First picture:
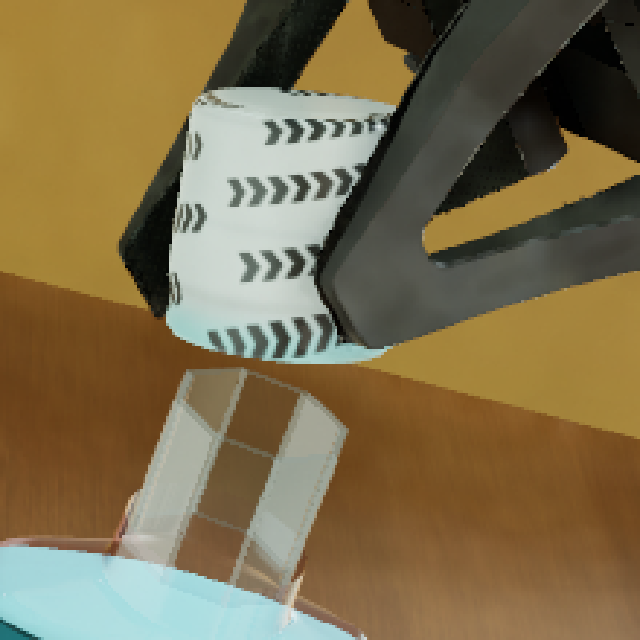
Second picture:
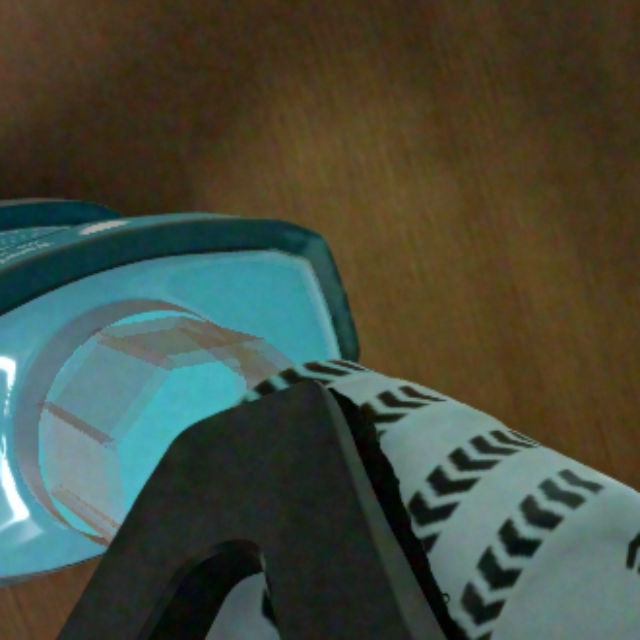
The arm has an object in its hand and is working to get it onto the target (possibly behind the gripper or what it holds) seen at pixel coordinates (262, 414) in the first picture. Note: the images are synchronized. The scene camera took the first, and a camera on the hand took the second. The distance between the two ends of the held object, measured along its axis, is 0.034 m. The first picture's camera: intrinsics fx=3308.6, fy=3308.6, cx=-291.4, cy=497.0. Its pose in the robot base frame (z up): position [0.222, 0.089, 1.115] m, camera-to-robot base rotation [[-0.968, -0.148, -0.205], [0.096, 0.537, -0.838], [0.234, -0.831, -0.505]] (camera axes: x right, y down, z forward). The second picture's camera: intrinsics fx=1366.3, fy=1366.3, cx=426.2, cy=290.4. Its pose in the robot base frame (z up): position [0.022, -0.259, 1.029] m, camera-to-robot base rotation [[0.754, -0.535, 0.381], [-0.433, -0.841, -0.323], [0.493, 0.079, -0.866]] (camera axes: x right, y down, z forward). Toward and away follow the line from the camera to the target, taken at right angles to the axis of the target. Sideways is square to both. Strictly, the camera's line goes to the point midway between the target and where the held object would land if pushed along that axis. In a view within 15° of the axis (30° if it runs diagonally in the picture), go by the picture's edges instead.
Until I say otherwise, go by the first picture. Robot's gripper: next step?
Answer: Swing the object's rear end 14° right and 12° to the near side, pivoting on its leading end. Shift the object 0.3 cm to the near side. Then guide it straight on.
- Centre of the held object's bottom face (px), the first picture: (278, 338)
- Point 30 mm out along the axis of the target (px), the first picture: (330, 232)
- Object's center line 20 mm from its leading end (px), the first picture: (293, 200)
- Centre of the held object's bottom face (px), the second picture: (291, 522)
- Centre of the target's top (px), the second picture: (229, 469)
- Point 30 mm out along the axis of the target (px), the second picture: (366, 540)
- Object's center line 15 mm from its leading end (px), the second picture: (400, 583)
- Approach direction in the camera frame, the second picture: [-0.49, -0.08, 0.87]
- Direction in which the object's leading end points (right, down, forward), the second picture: [-0.69, -0.24, 0.68]
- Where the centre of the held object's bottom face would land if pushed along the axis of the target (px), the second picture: (248, 498)
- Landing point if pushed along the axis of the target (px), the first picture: (254, 400)
